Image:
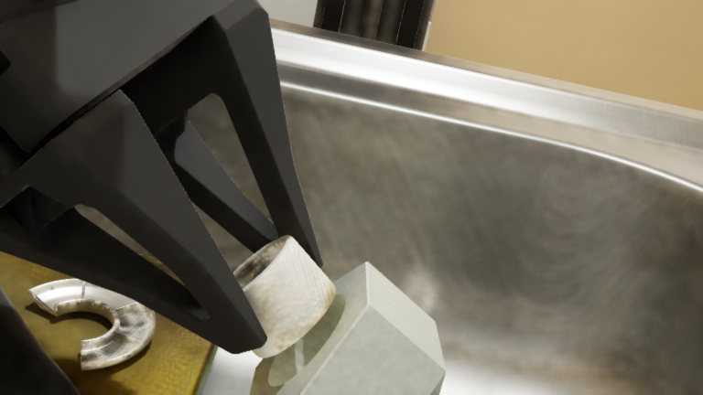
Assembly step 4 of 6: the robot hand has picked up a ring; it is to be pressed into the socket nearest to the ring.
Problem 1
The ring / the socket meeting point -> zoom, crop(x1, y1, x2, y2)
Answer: crop(210, 195, 410, 395)
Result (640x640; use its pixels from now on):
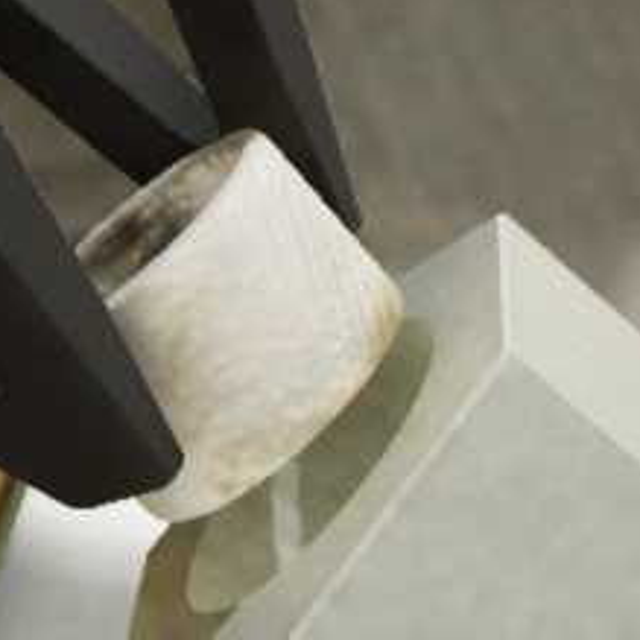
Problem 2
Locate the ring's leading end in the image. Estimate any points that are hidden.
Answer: (278, 404)
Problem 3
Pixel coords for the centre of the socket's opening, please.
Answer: (309, 460)
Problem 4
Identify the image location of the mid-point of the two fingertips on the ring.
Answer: (231, 368)
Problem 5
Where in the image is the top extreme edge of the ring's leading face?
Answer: (398, 290)
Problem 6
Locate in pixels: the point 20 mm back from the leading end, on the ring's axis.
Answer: (131, 240)
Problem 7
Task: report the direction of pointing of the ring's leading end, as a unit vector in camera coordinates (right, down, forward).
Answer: [0.62, 0.75, 0.22]
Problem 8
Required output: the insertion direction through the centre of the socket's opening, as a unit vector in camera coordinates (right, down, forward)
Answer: [0.72, 0.66, 0.21]
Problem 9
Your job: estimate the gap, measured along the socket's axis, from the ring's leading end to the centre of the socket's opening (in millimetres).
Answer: 5.0 mm
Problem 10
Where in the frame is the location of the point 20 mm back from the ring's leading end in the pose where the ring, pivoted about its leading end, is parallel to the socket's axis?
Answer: (109, 261)
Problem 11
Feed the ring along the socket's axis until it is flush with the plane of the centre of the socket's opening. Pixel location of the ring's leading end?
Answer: (319, 438)
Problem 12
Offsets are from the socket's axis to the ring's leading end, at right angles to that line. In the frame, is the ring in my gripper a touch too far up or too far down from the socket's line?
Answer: up
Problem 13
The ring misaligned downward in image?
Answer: No
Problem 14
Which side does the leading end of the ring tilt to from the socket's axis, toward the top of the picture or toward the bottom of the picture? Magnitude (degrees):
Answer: down, 7.6 degrees
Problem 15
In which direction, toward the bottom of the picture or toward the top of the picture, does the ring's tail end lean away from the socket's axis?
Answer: up
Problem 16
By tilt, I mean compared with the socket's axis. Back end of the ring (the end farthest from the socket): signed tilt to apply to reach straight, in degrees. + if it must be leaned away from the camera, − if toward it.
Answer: 1.8°
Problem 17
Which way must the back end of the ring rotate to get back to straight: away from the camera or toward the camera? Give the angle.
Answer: Away from the camera, 1.8°
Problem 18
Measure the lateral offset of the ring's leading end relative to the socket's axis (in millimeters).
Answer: 2.7 mm
